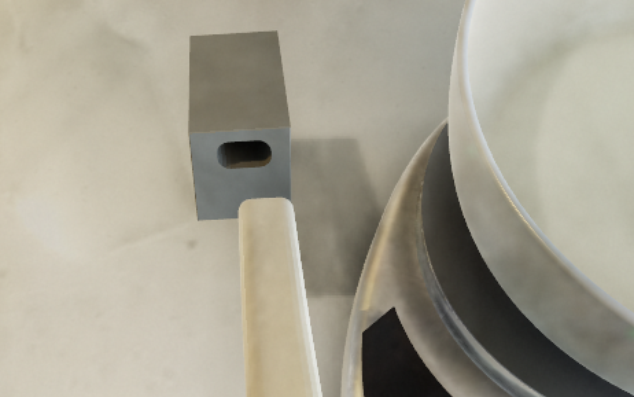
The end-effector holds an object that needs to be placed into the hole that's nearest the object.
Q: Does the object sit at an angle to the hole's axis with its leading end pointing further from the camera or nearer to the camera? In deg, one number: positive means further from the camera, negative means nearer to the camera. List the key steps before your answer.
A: If it were straight, the object would be seen about 41° from end-on
It's seen about 31° from end-on
Its rear end leans 41 - 31 = 10° nearer to the camera, so its leading end points further from the camera
Answer: 10
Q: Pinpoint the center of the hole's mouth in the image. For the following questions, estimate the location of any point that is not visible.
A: (244, 154)
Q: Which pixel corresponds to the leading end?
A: (265, 206)
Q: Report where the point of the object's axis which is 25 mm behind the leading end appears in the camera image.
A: (270, 257)
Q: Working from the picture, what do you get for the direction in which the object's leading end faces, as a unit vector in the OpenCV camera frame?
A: [-0.01, -0.50, 0.86]
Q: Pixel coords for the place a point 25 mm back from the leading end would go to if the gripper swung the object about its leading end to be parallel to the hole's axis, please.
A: (271, 271)
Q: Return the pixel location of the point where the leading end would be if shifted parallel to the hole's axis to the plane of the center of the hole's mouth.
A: (260, 153)
